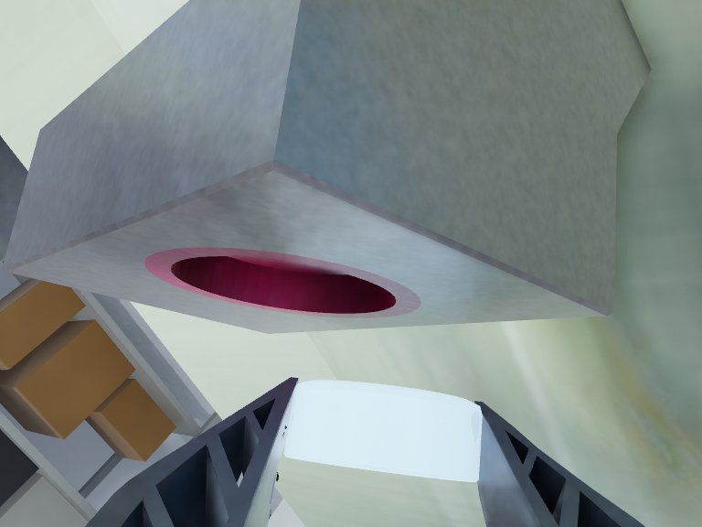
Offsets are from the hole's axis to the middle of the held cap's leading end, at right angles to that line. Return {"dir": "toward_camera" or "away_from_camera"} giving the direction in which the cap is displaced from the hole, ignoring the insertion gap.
{"dir": "away_from_camera"}
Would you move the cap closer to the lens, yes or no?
Yes
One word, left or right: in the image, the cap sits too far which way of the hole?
right
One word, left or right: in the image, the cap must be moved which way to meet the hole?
left
